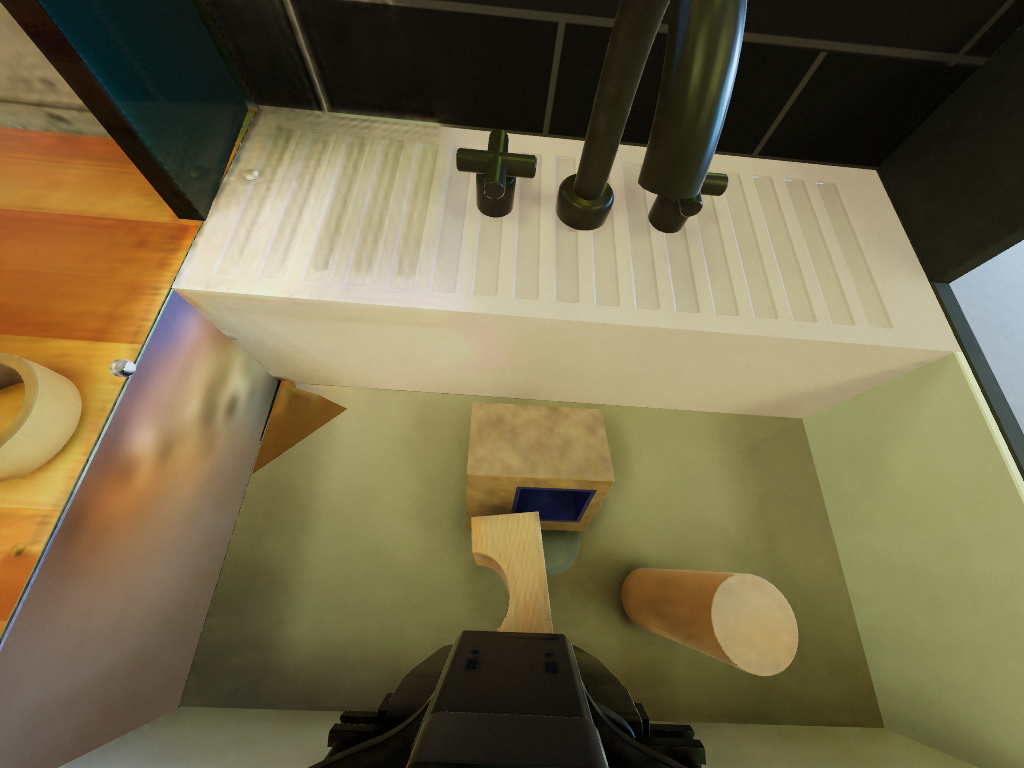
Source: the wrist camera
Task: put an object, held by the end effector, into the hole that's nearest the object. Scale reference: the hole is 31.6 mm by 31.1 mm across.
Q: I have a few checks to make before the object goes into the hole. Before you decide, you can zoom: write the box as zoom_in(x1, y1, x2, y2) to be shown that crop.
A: zoom_in(380, 430, 640, 690)
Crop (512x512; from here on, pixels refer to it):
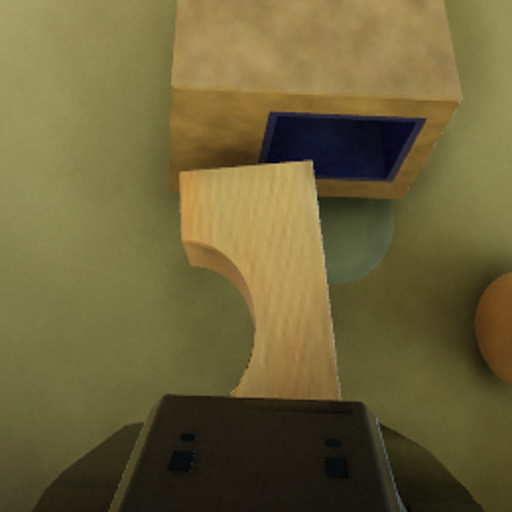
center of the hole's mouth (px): (335, 149)
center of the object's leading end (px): (246, 183)
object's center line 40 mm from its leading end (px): (262, 383)
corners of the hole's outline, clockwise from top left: (277, 115), (416, 121), (386, 178), (263, 174)
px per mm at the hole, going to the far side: 1.9
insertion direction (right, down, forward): [0.00, -0.74, 0.67]
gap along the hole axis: 8 mm
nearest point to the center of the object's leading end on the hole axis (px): (338, 182)
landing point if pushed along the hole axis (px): (247, 150)
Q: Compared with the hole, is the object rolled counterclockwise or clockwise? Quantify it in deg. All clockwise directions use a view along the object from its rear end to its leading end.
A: counterclockwise, 6°
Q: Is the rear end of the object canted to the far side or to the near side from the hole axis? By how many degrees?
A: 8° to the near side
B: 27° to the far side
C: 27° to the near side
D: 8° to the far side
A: D
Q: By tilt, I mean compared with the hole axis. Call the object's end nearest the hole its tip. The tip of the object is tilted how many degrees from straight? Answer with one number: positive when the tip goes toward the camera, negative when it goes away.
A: +8°
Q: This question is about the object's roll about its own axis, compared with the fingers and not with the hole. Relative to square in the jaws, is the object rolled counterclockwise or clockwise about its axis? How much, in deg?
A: clockwise, 1°
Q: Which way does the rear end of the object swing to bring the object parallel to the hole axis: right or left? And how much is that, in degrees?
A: left, 4°
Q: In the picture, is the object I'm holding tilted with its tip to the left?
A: Yes
